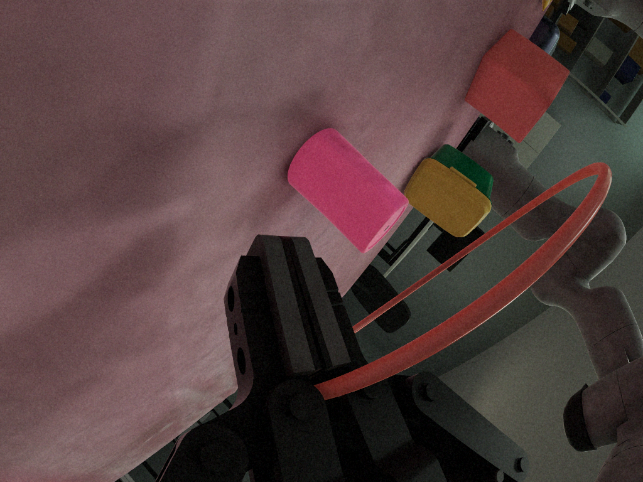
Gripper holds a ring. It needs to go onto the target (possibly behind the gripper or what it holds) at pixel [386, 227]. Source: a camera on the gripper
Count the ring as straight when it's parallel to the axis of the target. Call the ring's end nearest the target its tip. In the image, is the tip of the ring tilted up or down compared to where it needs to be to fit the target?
up

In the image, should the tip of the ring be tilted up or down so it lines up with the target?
down
